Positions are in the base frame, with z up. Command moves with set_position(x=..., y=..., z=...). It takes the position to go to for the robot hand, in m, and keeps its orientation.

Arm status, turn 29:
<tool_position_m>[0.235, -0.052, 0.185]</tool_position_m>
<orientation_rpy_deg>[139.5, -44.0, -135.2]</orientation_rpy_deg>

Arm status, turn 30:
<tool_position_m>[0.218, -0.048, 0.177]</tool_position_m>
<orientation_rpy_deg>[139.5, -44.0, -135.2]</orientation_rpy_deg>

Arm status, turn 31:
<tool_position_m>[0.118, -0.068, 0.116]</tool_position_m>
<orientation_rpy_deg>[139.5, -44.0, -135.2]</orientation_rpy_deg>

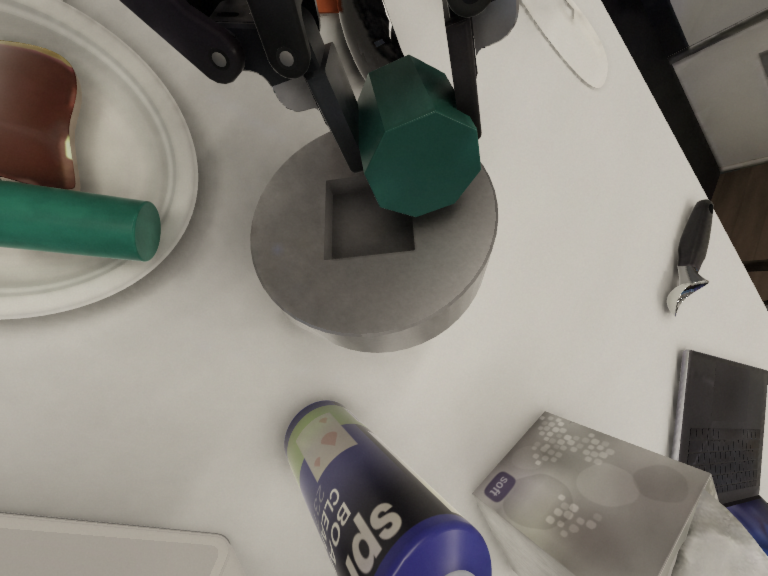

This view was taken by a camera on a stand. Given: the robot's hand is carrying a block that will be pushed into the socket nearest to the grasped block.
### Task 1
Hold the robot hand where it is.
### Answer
set_position(x=0.118, y=-0.068, z=0.116)
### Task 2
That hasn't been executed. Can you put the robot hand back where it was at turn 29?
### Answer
set_position(x=0.235, y=-0.052, z=0.185)
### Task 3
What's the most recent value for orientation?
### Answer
[139.5, -44.0, -135.2]
